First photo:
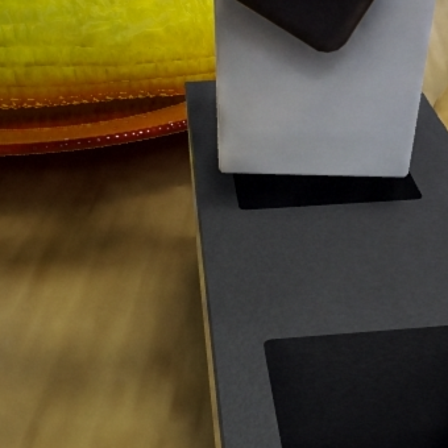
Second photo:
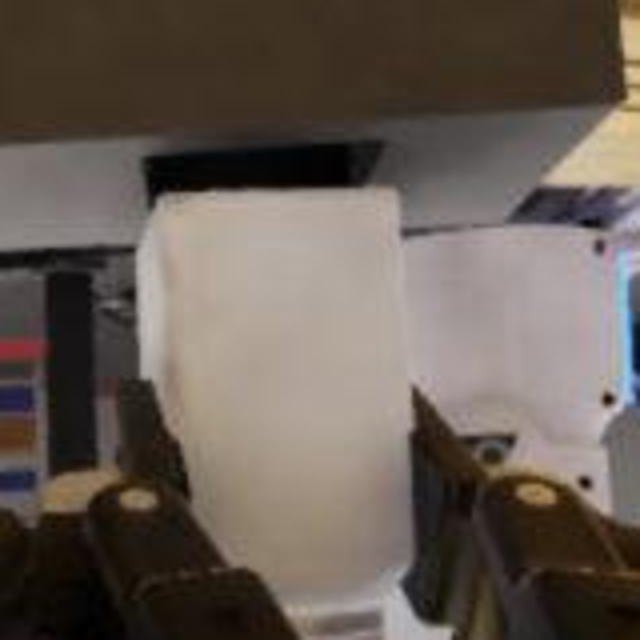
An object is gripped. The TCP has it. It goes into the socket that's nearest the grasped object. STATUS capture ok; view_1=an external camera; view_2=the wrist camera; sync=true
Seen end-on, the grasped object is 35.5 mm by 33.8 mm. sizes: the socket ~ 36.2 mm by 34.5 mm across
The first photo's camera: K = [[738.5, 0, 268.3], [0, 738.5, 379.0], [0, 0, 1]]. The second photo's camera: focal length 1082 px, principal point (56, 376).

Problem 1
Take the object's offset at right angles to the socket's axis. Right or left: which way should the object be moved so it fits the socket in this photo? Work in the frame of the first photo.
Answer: right
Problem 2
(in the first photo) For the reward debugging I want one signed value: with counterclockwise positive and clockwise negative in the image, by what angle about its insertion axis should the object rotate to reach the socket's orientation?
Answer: 8.1°
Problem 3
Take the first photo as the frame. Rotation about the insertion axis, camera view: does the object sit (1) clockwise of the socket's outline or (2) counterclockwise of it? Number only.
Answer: 1
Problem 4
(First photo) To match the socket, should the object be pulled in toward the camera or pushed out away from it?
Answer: Pushed out
